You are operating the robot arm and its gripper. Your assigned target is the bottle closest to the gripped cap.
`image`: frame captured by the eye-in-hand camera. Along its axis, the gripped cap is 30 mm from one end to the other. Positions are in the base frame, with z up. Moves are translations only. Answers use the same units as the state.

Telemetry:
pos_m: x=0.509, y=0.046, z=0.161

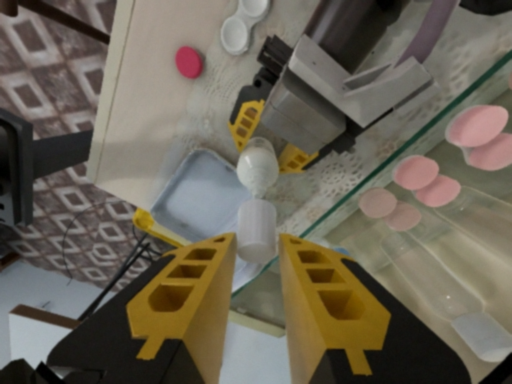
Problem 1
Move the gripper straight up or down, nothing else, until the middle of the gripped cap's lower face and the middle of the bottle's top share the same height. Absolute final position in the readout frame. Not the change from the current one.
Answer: x=0.509, y=0.046, z=0.138
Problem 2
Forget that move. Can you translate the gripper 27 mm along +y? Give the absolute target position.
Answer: x=0.509, y=0.073, z=0.161
